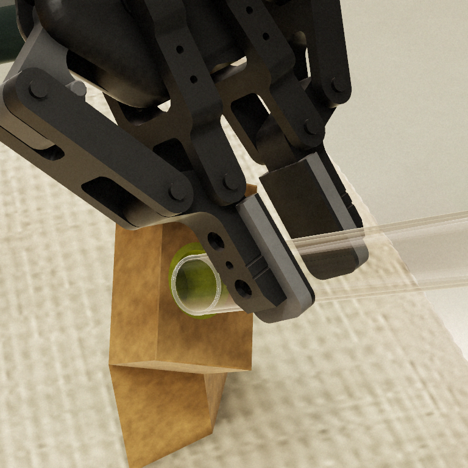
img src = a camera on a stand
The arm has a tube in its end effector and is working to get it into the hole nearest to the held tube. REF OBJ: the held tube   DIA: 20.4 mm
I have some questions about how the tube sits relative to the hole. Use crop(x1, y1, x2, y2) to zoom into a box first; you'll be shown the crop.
crop(80, 160, 350, 430)
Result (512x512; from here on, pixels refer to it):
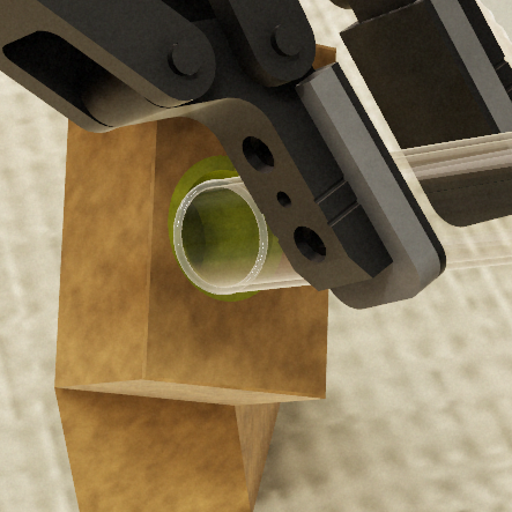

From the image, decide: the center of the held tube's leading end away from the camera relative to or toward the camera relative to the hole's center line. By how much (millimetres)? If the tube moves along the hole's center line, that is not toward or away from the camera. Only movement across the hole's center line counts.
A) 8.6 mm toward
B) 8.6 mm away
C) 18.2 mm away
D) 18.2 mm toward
A

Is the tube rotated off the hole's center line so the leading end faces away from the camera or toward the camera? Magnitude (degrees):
Away, 1°

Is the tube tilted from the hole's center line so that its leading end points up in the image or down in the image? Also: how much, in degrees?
Up, 1°

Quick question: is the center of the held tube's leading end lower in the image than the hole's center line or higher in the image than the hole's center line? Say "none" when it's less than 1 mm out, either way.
Lower

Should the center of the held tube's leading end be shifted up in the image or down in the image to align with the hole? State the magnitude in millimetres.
Up, 1.3 mm
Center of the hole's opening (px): [227, 228]
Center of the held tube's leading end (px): [218, 237]
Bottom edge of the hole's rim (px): [236, 286]
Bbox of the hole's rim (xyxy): [180, 169, 272, 286]
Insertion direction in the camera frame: [-0.63, 0.13, 0.77]
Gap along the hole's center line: 8.2 mm
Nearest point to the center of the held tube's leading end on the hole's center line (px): [255, 223]
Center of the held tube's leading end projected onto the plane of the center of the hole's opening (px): [191, 241]
